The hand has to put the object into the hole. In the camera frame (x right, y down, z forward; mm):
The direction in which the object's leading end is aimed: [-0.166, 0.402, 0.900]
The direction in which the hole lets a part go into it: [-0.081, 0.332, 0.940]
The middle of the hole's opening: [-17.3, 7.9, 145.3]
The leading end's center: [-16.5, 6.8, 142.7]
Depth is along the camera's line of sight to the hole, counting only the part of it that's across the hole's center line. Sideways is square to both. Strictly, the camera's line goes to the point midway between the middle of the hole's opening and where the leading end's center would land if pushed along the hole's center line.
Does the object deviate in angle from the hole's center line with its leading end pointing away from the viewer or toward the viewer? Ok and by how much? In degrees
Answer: 4 degrees toward
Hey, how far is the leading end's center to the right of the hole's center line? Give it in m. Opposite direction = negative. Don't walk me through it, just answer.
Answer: 0.0006
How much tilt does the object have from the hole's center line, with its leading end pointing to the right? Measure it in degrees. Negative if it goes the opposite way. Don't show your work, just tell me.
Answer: -6
